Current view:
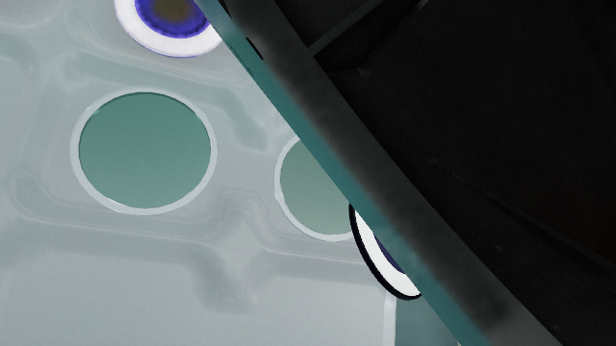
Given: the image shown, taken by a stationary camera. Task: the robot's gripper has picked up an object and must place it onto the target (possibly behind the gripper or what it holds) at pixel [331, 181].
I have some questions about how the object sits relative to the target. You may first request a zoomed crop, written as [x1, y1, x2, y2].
[190, 16, 520, 346]
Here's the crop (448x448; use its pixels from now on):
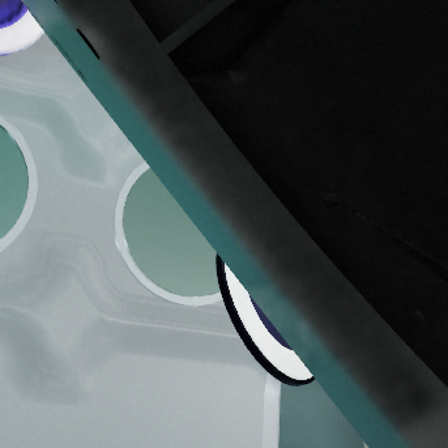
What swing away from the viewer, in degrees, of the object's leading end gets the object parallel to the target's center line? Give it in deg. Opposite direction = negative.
34
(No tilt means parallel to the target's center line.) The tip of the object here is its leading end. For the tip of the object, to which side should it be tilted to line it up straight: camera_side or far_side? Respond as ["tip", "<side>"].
["tip", "far_side"]
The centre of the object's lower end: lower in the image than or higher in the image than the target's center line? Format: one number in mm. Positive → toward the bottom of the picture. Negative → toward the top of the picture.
27.3
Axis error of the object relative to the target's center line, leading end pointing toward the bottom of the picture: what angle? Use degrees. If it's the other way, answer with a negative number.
9
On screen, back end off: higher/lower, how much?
Higher, 9°
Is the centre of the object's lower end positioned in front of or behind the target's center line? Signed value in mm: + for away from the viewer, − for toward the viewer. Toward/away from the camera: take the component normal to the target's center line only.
6.5
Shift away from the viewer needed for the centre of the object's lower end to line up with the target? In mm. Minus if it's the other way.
-6.5
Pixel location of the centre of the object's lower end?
(268, 303)
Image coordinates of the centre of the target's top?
(192, 224)
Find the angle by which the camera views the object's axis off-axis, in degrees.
64°
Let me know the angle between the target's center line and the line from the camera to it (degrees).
26°
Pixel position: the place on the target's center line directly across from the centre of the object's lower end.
(213, 212)
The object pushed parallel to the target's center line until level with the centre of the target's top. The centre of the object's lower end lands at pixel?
(242, 307)
